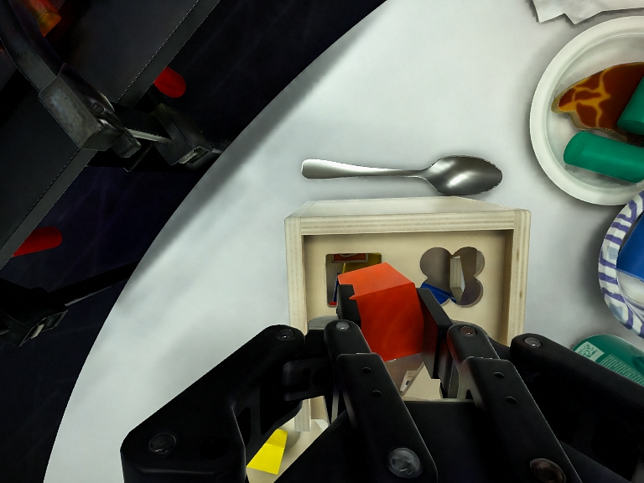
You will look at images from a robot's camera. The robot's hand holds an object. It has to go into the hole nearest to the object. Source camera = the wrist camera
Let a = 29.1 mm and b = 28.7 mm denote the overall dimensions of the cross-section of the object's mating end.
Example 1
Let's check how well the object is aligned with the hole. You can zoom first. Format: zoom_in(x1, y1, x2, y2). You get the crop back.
zoom_in(270, 200, 450, 380)
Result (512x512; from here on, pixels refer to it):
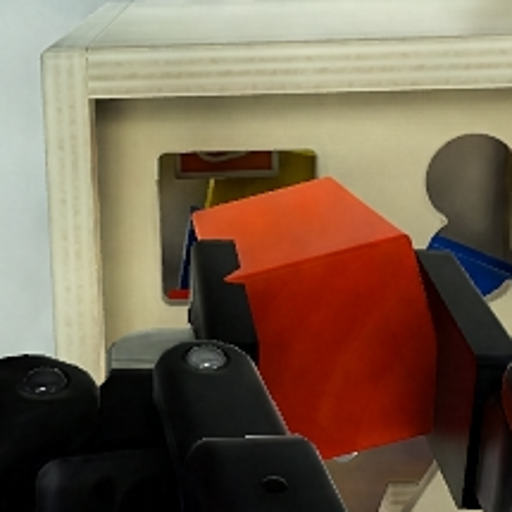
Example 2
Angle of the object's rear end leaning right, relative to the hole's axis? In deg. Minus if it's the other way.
4
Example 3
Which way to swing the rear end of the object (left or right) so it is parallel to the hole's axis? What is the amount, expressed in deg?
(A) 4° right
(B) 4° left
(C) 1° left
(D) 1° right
B
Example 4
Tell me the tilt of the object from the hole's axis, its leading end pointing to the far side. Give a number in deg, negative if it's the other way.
5
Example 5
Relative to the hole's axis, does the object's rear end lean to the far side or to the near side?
near side
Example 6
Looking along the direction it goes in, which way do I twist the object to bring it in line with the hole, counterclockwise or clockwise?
Twist it 14° clockwise.
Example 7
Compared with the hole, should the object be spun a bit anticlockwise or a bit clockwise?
clockwise
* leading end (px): (280, 263)
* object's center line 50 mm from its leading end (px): (322, 335)
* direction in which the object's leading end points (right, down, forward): [0.00, -0.08, 1.00]
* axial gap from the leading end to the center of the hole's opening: 25 mm
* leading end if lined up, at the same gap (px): (242, 263)
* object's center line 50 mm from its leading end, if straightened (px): (302, 366)
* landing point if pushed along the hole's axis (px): (272, 228)
